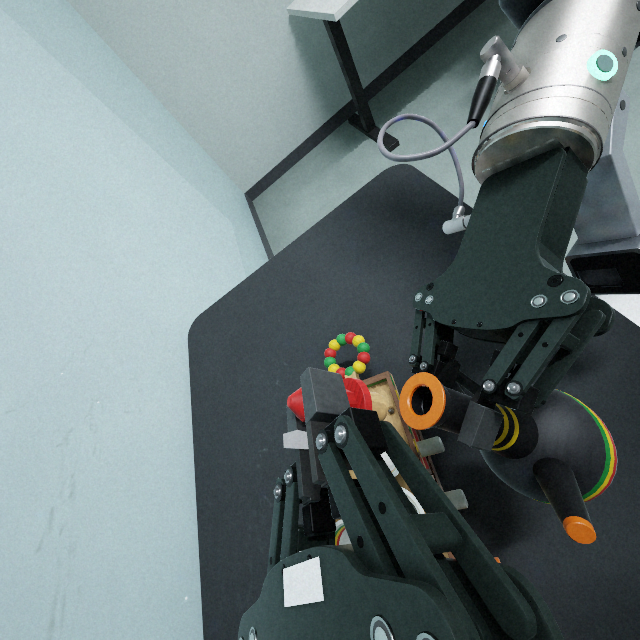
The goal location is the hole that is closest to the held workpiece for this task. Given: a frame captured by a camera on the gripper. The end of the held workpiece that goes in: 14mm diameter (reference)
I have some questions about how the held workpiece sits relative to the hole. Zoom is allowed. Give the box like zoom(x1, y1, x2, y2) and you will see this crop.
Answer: zoom(280, 320, 470, 510)
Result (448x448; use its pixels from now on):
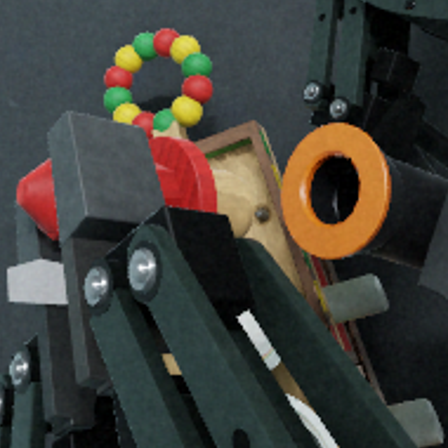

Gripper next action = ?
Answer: Swing the held workpiece's tail end 9° toward the top of the picture and 5° away from the viewer, pivoting on its leading end. Move the held workpiece 9.5 mm toward the top of the picture and 2.3 mm toward the viewer. Then push it straight in.

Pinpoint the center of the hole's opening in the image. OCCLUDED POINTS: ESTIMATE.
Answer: [328, 188]

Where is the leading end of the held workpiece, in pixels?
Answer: [231, 208]

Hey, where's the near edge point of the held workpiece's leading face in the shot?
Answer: [256, 216]

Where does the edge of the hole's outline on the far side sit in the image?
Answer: [303, 181]

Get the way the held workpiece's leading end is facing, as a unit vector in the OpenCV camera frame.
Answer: [0.85, 0.21, 0.48]

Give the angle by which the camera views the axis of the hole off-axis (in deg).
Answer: 45°

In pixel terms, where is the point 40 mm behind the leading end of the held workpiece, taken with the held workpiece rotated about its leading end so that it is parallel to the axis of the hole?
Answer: [50, 153]

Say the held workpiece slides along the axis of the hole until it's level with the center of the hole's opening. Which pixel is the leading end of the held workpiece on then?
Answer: [310, 231]

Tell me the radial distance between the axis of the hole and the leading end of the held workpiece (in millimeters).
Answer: 9.8 mm
